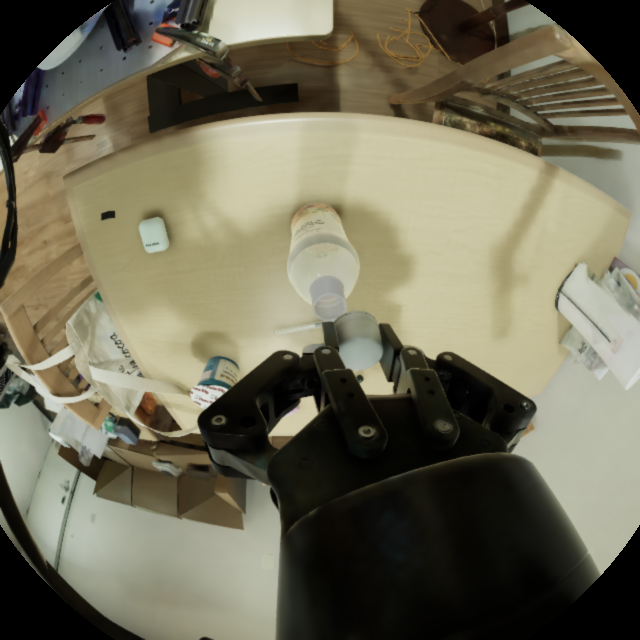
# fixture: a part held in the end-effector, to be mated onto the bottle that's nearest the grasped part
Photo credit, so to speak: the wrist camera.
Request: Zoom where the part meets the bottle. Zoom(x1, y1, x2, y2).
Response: zoom(290, 270, 400, 380)
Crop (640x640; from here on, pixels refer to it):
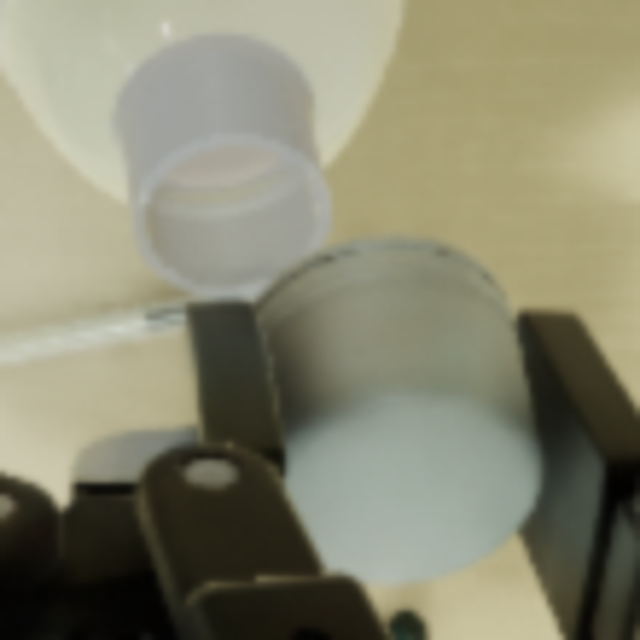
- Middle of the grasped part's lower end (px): (375, 342)
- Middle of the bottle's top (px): (233, 219)
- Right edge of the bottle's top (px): (332, 198)
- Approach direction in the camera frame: [-0.06, -0.61, 0.79]
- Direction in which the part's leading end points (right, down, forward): [-0.02, -0.62, 0.78]
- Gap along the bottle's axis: 2.3 cm
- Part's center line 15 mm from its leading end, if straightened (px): (398, 432)
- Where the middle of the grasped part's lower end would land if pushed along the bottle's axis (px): (344, 225)
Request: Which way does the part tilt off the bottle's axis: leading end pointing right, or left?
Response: Right
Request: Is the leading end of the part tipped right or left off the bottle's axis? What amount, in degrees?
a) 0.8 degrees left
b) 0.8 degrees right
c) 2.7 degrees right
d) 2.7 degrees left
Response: c
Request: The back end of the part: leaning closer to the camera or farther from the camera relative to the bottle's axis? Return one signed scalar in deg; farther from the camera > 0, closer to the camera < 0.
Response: 0.0
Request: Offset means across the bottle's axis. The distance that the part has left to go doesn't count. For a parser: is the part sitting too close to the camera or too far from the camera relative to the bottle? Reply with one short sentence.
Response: It is too far from the camera.
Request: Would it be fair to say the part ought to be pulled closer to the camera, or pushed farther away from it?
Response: pulled
